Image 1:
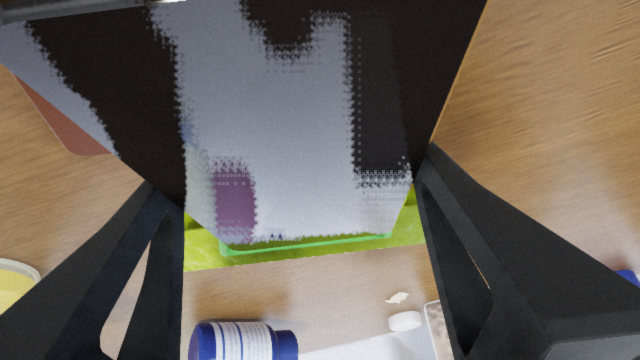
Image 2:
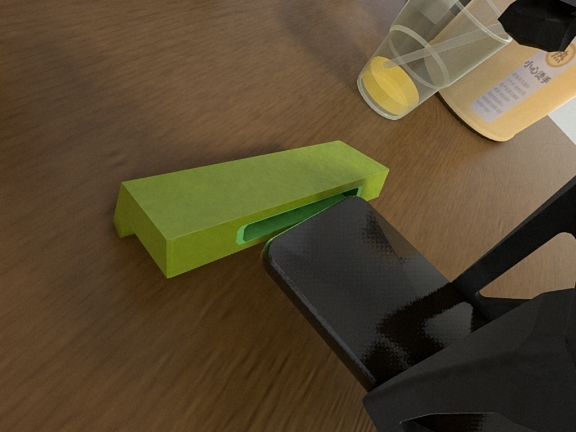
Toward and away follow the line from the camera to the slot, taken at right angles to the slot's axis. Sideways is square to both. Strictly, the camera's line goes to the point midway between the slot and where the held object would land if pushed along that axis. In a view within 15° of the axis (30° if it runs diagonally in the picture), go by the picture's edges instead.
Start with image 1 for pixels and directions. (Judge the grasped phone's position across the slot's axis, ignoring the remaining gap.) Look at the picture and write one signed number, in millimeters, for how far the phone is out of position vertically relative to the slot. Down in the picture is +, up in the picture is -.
-1.0 mm
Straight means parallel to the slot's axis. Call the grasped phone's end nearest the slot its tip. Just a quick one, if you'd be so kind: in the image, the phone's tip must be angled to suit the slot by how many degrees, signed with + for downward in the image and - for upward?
-15°
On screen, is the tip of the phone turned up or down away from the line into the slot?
down
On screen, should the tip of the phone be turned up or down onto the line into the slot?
up
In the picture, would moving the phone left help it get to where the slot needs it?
Yes
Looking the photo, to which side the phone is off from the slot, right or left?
Right
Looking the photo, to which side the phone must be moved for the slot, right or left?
Left
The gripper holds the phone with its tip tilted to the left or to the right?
The tip is tilted to the right.
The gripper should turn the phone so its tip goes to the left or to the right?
So the tip goes to the left.
